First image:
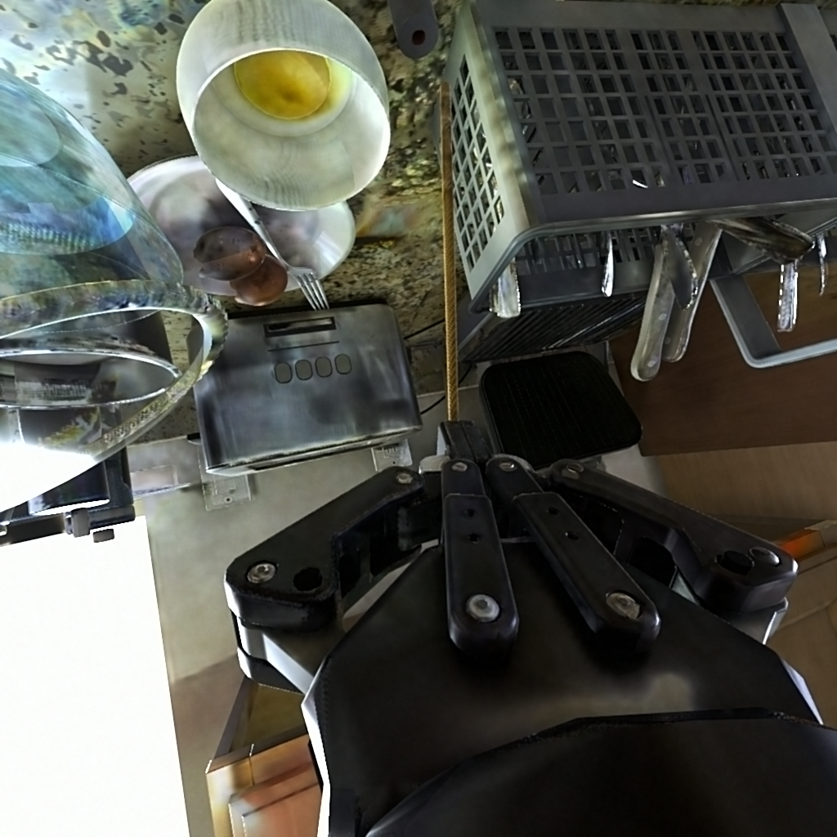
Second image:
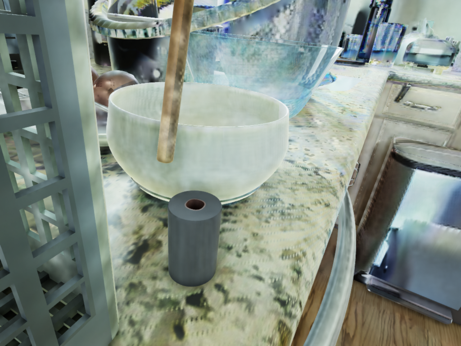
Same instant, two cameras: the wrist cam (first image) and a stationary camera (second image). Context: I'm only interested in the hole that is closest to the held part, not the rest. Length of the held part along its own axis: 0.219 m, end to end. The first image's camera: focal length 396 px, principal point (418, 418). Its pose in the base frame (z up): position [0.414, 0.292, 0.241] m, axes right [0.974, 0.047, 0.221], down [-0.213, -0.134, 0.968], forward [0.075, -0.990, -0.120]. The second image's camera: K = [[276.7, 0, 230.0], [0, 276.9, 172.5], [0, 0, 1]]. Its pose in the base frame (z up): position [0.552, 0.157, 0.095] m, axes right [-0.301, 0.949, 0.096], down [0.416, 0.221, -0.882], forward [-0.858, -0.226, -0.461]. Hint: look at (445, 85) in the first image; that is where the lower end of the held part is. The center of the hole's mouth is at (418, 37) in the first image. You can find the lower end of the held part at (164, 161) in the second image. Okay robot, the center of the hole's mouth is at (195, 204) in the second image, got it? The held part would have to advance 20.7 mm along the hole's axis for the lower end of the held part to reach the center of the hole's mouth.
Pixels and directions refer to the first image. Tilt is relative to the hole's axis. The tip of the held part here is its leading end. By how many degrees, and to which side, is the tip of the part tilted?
11.1° to the right
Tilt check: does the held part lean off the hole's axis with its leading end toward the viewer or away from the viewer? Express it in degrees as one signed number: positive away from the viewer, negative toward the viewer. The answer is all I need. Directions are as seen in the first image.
5.4
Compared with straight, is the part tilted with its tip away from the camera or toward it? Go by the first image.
It's tilted with its tip away from the camera.
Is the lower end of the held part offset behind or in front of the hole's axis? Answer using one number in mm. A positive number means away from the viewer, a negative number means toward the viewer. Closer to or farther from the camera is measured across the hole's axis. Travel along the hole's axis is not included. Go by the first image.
10
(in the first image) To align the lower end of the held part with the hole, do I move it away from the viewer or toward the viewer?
Toward
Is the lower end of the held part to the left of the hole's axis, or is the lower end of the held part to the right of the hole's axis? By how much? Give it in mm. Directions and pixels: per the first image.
Right, 7 mm
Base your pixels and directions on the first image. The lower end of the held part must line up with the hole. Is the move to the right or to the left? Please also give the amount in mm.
Left, 7 mm
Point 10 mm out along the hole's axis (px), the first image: (423, 54)
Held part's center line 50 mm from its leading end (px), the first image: (447, 172)
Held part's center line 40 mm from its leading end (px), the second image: (180, 30)
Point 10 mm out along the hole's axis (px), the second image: (196, 182)
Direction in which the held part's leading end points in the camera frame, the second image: [-0.18, 0.94, 0.27]
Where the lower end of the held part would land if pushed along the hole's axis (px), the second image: (165, 212)
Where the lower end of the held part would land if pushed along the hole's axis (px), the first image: (435, 50)
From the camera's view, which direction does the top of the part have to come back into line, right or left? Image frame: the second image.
Left
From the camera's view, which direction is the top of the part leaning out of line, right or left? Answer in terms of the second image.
Right
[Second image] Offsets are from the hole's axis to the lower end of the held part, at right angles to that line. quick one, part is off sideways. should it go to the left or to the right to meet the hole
to the right
